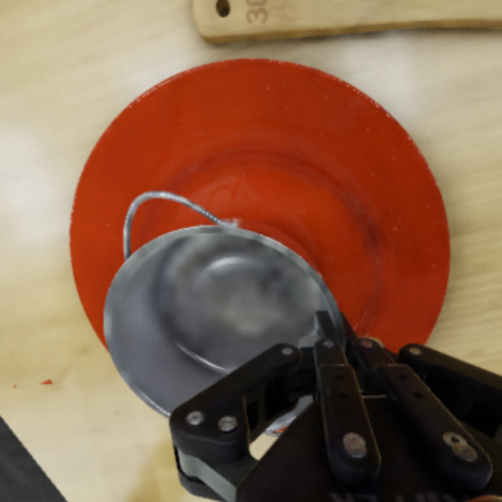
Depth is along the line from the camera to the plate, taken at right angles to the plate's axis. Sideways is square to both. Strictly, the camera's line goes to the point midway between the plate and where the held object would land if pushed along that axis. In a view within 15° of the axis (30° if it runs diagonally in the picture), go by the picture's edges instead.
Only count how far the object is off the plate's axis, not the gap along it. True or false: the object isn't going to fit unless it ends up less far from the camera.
True
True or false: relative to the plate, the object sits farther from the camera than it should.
True
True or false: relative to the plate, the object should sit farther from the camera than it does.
False
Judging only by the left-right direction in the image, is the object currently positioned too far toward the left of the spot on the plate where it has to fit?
Yes
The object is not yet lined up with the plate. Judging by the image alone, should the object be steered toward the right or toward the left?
Toward the right
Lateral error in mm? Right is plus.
-6 mm
